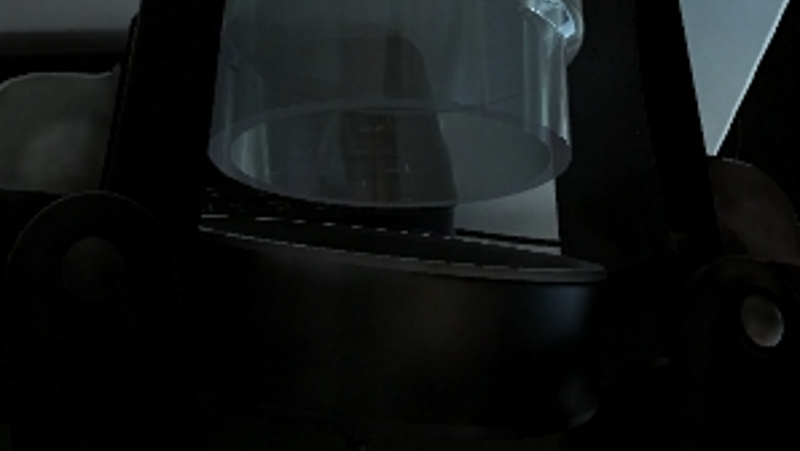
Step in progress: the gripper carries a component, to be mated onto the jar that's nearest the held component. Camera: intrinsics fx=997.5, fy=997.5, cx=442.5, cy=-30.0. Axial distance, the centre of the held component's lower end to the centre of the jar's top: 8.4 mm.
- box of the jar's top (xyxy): [209, 98, 572, 209]
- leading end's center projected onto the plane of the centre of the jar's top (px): (390, 160)
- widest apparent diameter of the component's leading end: 445 px
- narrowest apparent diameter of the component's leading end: 28 px
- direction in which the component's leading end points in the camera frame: [0.11, -0.97, 0.21]
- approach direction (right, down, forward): [0.00, -0.88, 0.47]
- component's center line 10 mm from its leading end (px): (376, 343)
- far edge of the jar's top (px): (389, 209)
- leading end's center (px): (388, 240)
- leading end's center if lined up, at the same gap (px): (389, 242)
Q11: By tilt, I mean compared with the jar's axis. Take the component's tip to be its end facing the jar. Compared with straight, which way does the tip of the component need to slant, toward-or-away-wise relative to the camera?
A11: Away from the camera
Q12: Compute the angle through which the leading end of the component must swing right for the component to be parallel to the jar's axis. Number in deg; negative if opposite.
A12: -5.7
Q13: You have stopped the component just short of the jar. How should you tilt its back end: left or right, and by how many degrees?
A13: Right, 5.7°
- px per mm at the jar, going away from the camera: 2.8
